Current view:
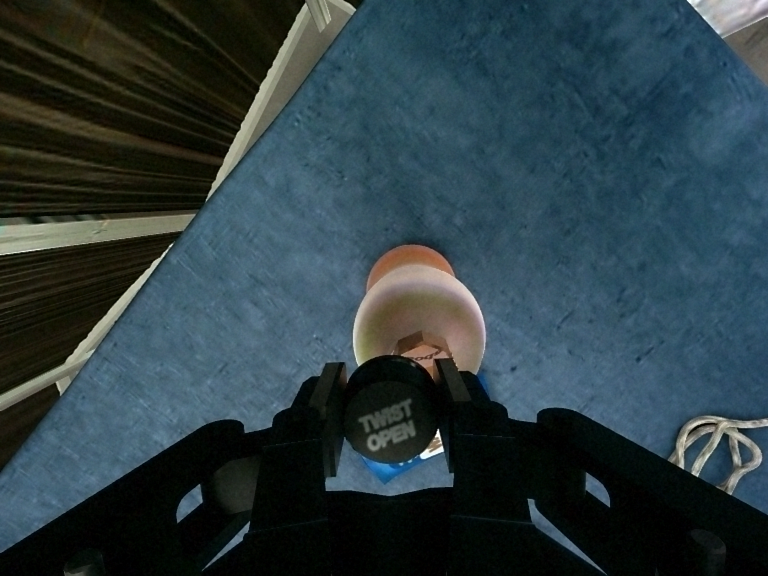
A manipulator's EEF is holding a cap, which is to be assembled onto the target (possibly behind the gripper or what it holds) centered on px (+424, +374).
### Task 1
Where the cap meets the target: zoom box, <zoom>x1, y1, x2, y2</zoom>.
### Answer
<zoom>260, 240, 500, 480</zoom>
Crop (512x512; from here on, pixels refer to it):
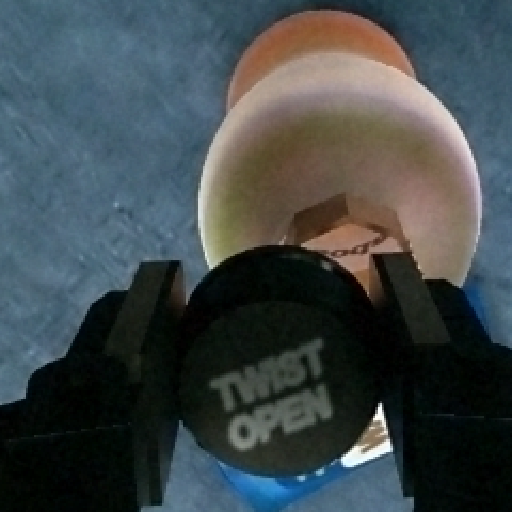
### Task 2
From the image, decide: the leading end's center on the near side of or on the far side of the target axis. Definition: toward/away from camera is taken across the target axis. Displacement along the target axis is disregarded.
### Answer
Far side
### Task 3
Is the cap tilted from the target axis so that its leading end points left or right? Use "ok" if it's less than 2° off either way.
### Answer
ok
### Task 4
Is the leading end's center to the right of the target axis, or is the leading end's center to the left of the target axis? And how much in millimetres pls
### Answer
13.3 mm left
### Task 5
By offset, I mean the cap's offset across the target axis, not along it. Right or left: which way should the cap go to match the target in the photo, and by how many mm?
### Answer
Right, 13.3 mm
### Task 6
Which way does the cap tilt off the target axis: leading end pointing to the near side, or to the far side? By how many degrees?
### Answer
1° to the near side
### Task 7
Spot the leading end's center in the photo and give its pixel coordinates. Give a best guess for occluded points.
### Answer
(279, 337)
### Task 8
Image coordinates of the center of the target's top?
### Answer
(351, 287)
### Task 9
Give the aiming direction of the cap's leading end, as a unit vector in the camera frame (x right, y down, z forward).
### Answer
[0.01, -0.22, 0.97]
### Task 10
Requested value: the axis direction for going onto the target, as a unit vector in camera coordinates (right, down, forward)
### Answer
[0.02, -0.20, 0.98]
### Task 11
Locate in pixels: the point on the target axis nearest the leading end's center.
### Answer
(358, 323)
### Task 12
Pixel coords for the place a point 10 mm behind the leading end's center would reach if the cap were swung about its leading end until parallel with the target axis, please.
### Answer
(279, 366)
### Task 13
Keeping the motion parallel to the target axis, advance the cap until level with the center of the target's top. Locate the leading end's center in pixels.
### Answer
(279, 299)
